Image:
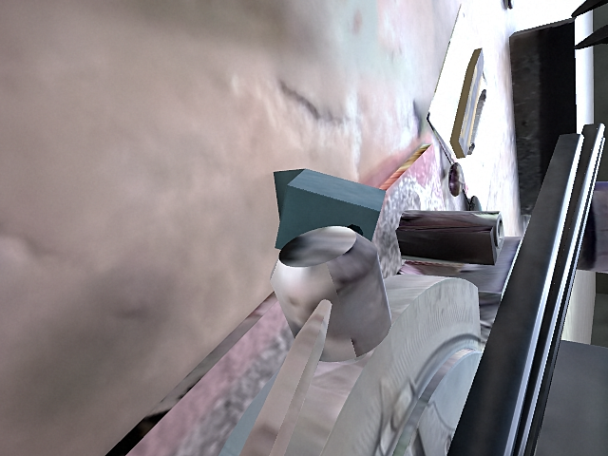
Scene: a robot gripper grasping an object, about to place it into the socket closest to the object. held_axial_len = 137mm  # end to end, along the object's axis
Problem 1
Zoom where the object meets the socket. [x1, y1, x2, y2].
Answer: [240, 180, 430, 370]
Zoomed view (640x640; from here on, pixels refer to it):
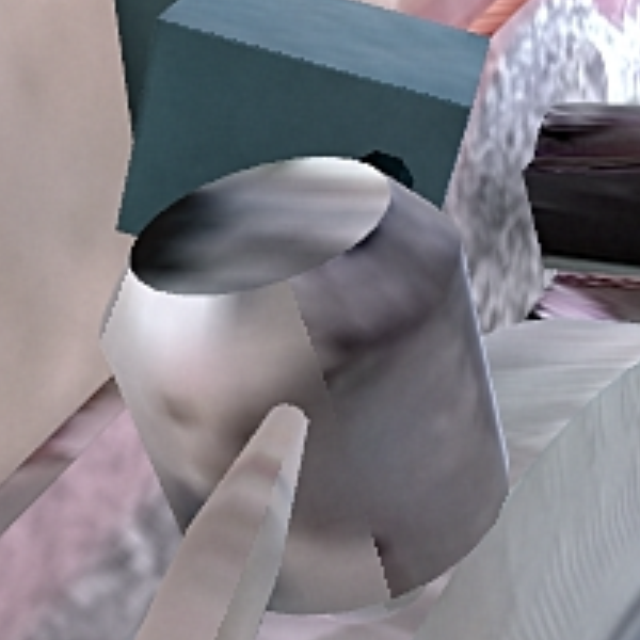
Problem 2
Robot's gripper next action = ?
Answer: Swing the object's rear end 4° to the near side, pivoting on its leading end. Shift the object 2.7 mm to the far side. Then slide it straight in.
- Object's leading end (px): [289, 420]
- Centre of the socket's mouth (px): [380, 182]
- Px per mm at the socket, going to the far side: 6.4
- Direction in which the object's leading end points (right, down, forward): [0.29, -0.41, 0.87]
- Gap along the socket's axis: 70.3 mm
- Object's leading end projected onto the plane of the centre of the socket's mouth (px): [388, 167]
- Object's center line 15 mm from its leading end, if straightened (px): [254, 509]
